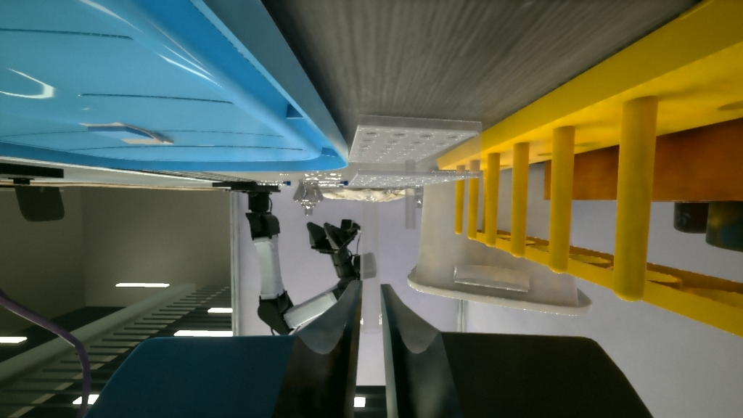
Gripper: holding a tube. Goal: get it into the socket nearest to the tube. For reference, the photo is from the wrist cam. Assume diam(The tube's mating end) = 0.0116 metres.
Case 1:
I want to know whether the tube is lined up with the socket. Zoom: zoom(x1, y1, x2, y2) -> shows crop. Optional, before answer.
zoom(320, 170, 420, 270)
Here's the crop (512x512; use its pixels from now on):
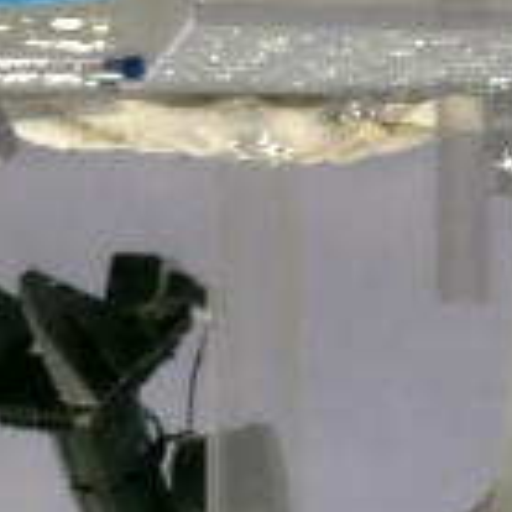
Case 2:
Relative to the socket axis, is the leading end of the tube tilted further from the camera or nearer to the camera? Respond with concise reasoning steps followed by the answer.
If it were straight, the tube would be seen about 89° from end-on
It's seen about 76° from end-on
Its back end leans 89 - 76 = 13° nearer to the camera, so its leading end points further from the camera
=> Further
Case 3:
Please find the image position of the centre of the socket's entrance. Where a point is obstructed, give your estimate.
[259, 37]
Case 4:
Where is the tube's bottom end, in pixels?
[257, 132]
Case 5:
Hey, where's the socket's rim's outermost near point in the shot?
[259, 32]
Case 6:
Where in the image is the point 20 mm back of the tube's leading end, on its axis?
[258, 296]
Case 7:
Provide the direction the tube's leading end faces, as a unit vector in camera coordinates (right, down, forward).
[-0.01, -0.98, 0.18]
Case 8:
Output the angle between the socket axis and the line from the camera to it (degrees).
85°
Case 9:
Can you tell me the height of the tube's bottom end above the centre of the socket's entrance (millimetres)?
12.1 mm
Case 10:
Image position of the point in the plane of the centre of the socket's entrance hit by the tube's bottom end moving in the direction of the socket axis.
[258, 33]
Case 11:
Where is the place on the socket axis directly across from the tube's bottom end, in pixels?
[258, 133]
